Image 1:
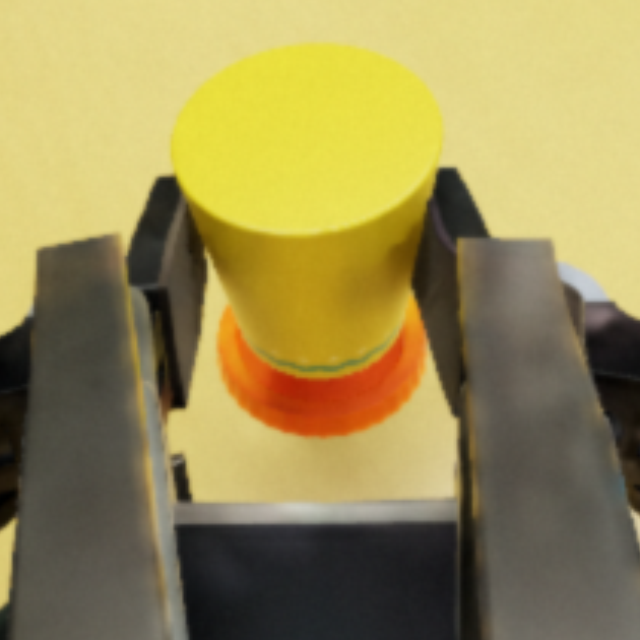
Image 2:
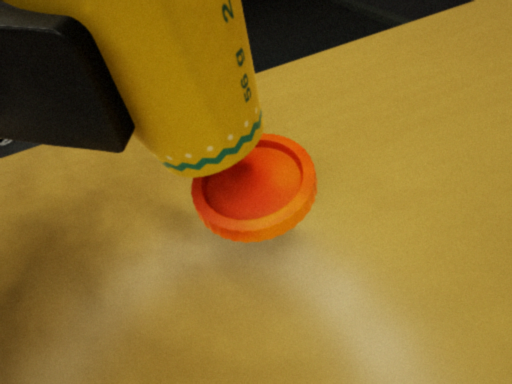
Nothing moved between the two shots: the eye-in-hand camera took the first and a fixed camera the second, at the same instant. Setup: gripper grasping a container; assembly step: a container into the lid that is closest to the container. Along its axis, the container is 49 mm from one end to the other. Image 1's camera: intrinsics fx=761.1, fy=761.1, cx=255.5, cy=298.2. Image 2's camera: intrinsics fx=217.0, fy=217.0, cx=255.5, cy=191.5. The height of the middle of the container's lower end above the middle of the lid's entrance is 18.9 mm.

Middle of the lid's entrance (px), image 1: (319, 328)
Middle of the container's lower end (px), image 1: (320, 306)
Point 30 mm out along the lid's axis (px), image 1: (315, 238)
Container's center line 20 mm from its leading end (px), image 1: (314, 245)
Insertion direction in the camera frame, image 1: [0.09, 0.64, 0.76]
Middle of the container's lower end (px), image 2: (212, 137)
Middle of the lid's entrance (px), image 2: (250, 174)
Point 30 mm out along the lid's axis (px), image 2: (229, 103)
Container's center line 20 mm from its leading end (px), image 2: (179, 75)
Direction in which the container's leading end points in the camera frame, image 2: [0.27, 0.60, 0.75]
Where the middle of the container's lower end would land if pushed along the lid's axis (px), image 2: (228, 175)
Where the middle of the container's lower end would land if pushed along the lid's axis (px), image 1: (322, 359)
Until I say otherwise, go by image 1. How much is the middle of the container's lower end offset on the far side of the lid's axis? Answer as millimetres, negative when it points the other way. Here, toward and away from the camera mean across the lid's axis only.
-8.7
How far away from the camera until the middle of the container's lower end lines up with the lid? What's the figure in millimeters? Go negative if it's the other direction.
+8.7
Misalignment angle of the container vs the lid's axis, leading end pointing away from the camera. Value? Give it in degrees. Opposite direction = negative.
+6
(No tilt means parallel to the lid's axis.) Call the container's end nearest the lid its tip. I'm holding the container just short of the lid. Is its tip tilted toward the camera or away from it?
Away from the camera.
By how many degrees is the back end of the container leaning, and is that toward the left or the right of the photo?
2°, toward the left.
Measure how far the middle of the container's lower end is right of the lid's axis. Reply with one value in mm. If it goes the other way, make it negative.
+0.4
